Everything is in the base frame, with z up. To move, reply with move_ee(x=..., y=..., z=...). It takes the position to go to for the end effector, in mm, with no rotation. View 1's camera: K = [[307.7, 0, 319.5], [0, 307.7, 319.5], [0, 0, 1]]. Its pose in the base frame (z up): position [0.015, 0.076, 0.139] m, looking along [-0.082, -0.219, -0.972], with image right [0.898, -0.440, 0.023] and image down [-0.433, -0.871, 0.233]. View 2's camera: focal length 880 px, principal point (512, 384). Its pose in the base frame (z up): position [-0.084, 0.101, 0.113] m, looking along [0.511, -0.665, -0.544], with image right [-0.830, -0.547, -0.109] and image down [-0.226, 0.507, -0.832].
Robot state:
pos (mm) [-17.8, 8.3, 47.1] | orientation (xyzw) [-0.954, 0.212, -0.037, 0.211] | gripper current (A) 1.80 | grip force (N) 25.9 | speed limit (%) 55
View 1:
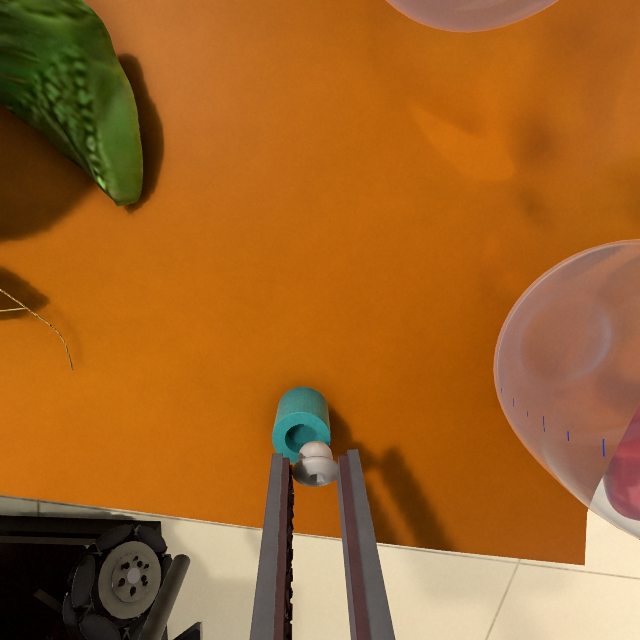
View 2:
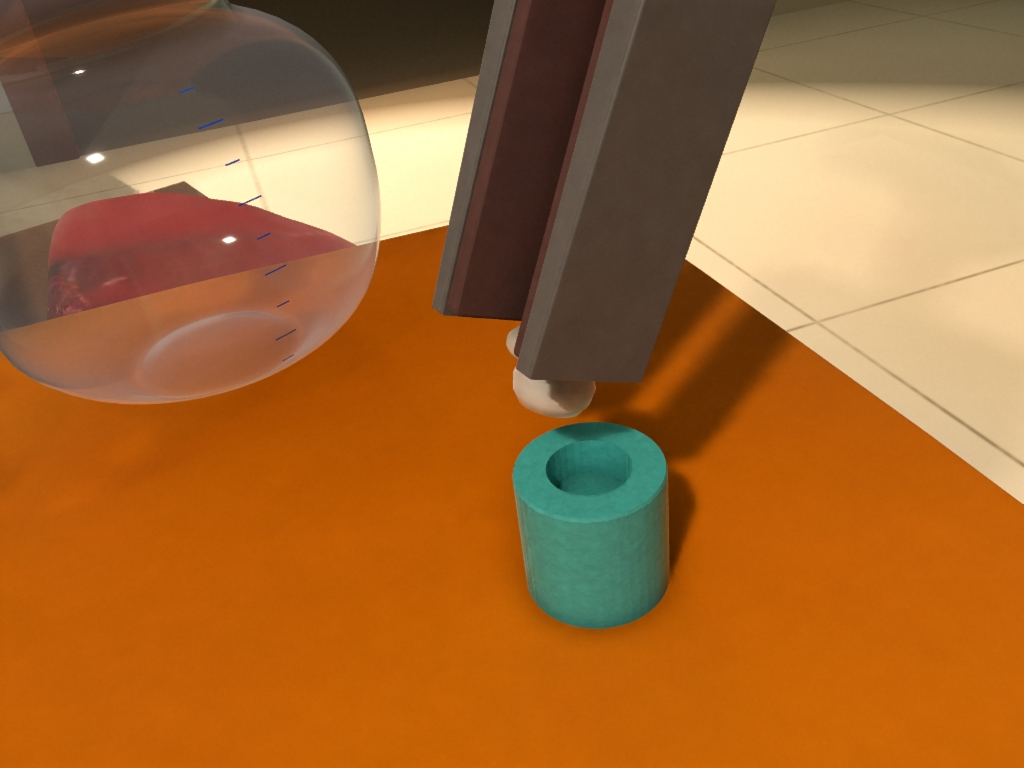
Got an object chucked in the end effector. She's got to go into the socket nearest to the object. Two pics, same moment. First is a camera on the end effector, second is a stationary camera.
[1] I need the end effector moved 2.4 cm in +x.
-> move_ee(x=6.2, y=8.3, z=47.1)
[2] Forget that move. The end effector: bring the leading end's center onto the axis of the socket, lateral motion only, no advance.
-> move_ee(x=-24.2, y=8.2, z=47.1)
